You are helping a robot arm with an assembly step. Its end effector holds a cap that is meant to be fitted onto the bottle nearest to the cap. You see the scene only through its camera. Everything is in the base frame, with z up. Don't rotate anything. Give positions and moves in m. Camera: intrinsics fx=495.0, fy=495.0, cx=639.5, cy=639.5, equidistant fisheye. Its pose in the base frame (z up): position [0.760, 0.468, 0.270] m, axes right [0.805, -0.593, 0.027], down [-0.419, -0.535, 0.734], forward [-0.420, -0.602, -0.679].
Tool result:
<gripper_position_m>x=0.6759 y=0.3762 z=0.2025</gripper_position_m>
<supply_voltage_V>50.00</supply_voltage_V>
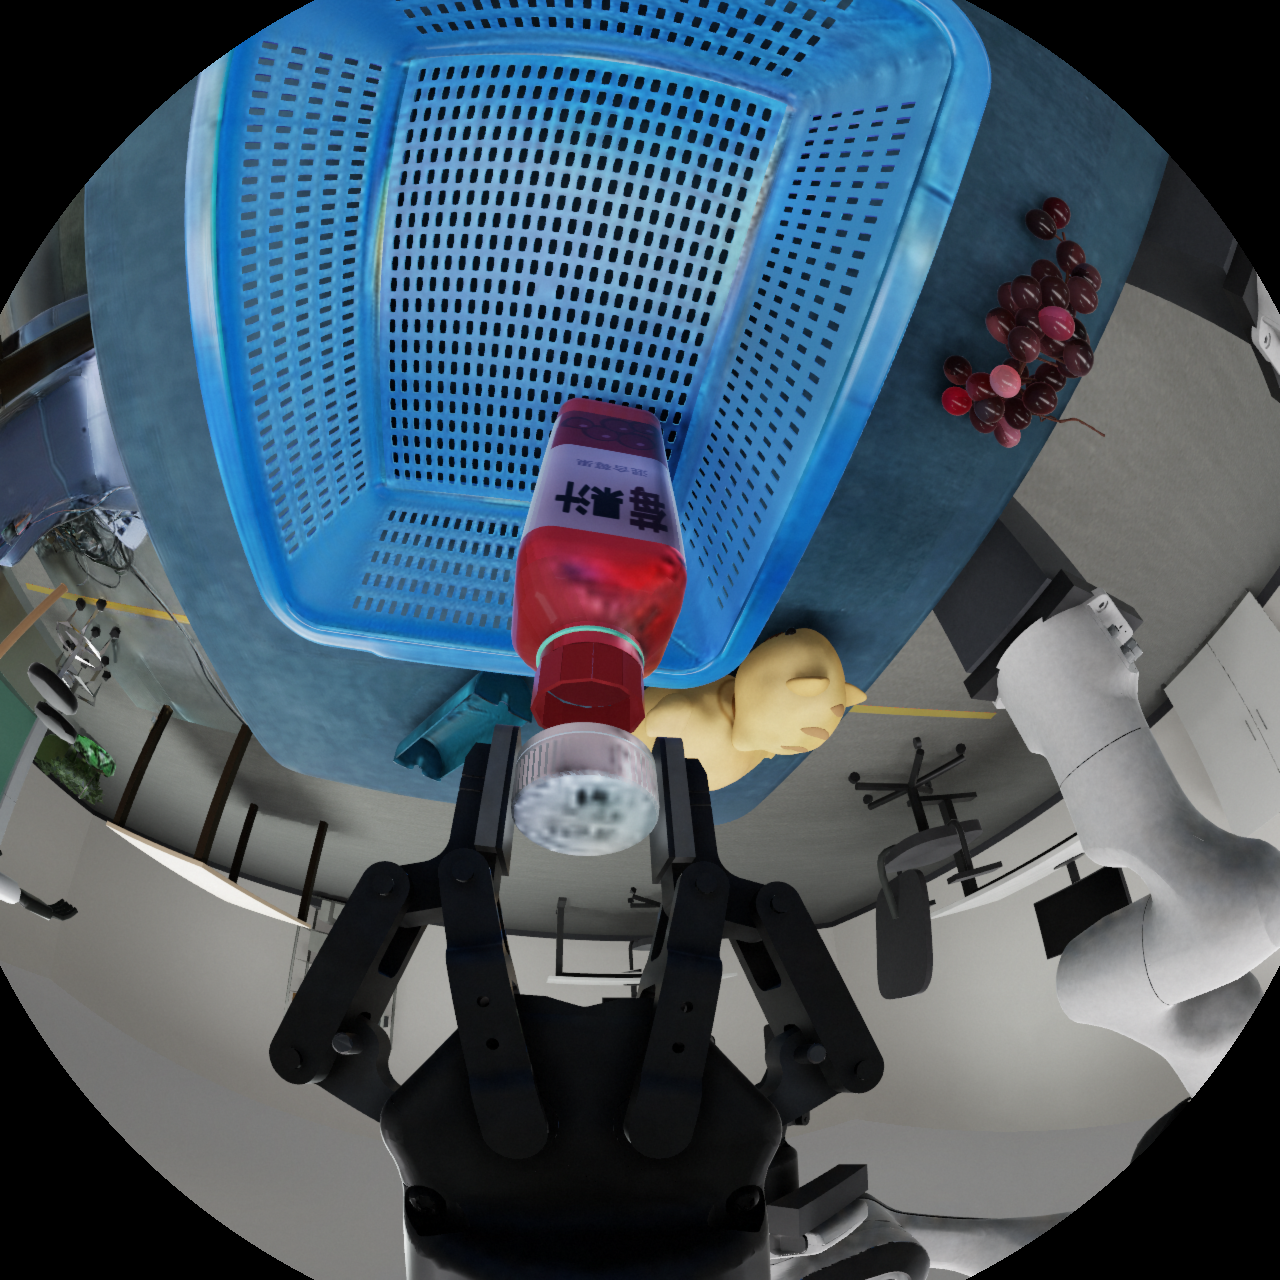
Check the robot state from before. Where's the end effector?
x=0.6759 y=0.3762 z=0.2025

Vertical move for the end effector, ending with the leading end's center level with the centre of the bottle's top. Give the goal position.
x=0.6759 y=0.3762 z=0.1848

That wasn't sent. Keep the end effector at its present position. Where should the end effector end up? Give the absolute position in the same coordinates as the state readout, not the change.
x=0.6759 y=0.3762 z=0.2025
